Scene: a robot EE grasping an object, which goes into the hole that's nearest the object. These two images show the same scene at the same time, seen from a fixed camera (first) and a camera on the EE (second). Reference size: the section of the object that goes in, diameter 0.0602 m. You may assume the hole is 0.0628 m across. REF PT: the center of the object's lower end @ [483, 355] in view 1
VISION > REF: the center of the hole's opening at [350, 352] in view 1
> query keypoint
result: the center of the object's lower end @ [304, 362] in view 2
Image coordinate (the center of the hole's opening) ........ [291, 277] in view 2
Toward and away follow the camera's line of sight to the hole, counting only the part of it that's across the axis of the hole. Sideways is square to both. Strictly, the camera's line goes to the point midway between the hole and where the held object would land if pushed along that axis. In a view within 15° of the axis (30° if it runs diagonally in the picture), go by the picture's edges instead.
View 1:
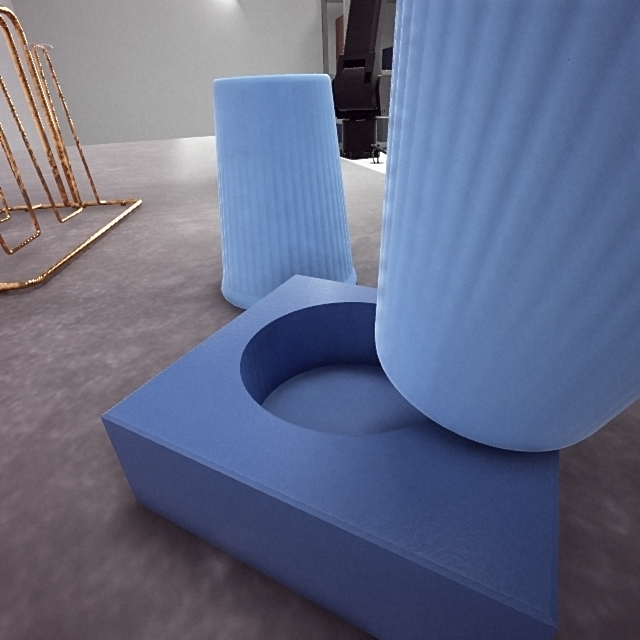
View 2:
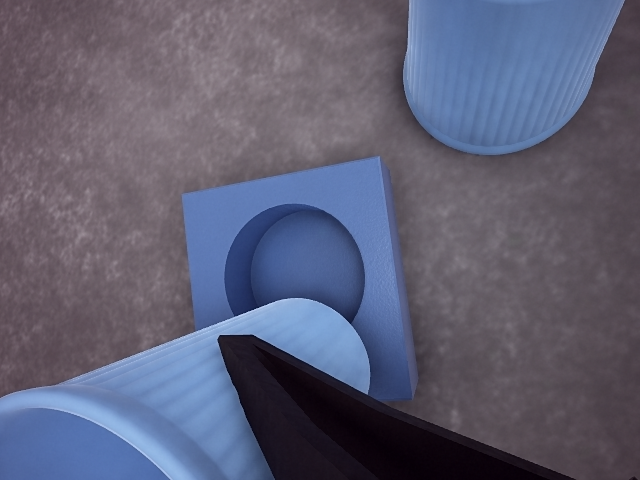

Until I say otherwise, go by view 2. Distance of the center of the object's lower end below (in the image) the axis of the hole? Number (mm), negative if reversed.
34
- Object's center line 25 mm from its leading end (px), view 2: [276, 392]
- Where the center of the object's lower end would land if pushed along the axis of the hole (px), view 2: [309, 359]
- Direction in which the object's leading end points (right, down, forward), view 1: [-0.07, 0.75, 0.65]
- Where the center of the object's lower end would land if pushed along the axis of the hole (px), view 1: [479, 375]
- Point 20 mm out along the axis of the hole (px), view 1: [350, 289]
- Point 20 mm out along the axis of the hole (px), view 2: [273, 280]
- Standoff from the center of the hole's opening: 6 mm
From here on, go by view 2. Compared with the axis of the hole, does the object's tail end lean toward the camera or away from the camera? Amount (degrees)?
Away, 9°
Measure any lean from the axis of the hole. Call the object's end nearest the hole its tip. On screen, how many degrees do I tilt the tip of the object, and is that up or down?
9°, down
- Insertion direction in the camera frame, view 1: [0.04, 0.87, 0.50]
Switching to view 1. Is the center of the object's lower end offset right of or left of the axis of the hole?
Right
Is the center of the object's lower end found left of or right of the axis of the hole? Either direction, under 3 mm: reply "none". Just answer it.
Right
